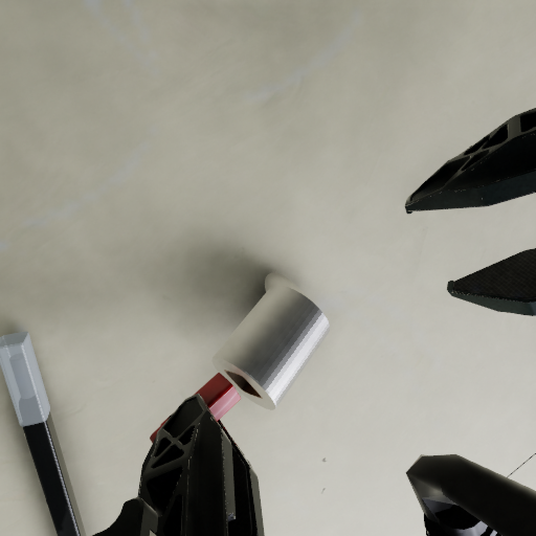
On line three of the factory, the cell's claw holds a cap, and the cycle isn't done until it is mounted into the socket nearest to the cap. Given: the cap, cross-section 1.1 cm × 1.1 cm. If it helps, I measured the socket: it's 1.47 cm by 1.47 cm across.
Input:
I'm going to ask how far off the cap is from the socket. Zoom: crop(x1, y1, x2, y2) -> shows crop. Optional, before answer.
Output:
crop(180, 320, 290, 430)
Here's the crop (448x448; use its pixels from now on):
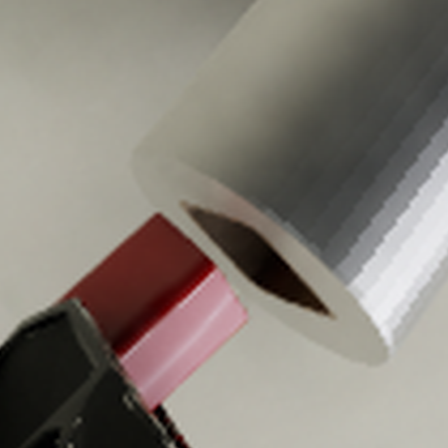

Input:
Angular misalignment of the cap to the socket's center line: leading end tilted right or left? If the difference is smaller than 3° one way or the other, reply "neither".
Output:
Right

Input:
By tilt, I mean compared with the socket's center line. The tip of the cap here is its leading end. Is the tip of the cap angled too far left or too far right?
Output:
Too far right

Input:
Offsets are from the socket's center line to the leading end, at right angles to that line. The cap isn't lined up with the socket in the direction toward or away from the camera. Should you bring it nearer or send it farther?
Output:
Farther

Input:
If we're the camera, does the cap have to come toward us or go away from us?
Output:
away from us

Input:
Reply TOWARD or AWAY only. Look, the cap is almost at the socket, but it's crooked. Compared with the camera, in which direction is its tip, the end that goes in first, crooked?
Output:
TOWARD

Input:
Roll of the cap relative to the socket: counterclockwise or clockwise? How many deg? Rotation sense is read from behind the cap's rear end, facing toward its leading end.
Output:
Clockwise, 17°

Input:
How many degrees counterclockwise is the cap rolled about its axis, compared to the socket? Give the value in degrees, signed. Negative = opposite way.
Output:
-17

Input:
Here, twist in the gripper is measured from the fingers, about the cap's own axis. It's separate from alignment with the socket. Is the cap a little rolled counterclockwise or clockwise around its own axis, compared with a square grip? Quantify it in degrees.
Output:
Clockwise, 9°
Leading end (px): [203, 264]
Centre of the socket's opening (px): [256, 259]
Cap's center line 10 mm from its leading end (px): [125, 336]
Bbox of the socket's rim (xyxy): [176, 201, 338, 320]
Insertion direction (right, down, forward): [0.58, -0.68, 0.45]
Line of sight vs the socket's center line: 77°
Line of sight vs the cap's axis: 83°
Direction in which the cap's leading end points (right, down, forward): [0.72, -0.60, 0.35]
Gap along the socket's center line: 4.8 mm
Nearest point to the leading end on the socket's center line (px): [227, 297]
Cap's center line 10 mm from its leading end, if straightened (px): [138, 347]
